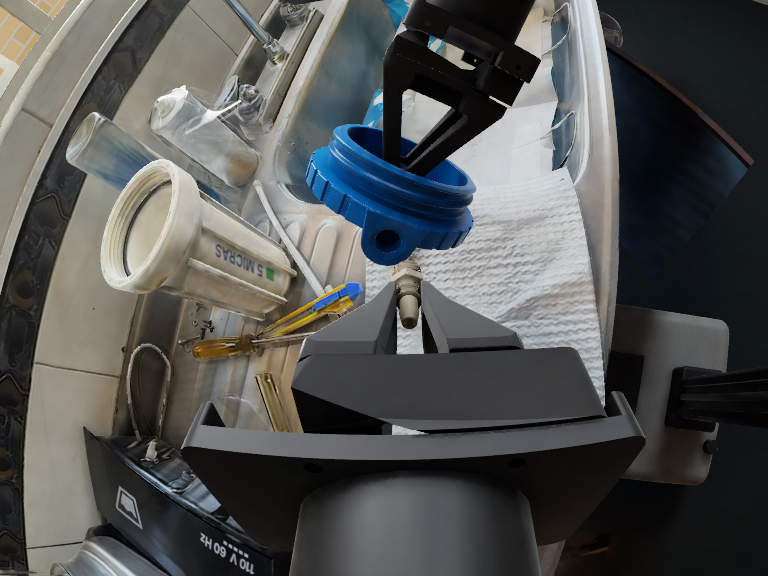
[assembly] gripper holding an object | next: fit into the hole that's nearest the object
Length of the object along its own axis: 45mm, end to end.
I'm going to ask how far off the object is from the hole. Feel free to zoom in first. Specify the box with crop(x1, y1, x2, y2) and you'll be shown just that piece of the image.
crop(300, 200, 490, 390)
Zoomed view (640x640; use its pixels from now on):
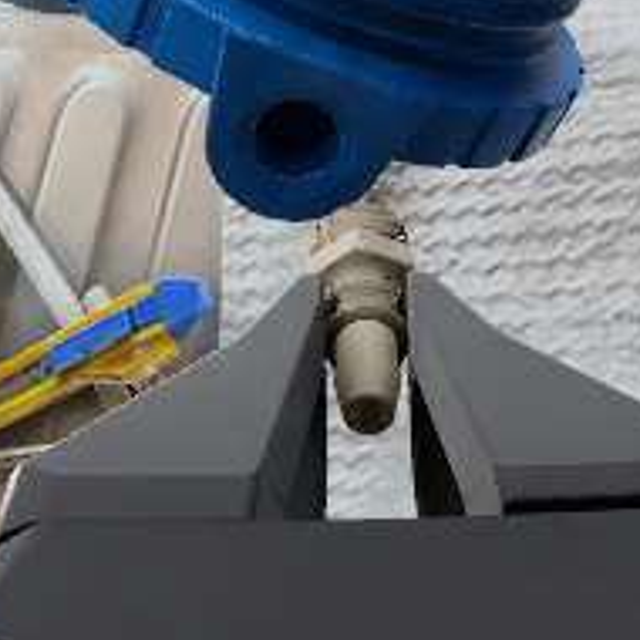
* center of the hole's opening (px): [295, 146]
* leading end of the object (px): [361, 243]
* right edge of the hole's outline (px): [352, 143]
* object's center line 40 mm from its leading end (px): [368, 394]
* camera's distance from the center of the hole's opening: 19.8 cm
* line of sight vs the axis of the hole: 29°
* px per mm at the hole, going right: 6.6
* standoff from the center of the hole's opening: 17.8 mm
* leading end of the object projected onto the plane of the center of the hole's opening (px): [355, 180]
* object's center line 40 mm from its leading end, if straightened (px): [378, 429]
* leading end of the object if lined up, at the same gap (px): [297, 207]
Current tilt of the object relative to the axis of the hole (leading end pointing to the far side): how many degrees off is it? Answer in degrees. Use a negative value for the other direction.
8
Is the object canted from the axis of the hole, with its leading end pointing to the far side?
yes
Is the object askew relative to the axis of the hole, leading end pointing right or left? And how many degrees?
right, 1°
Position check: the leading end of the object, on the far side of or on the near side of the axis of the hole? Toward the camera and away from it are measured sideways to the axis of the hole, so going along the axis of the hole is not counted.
far side
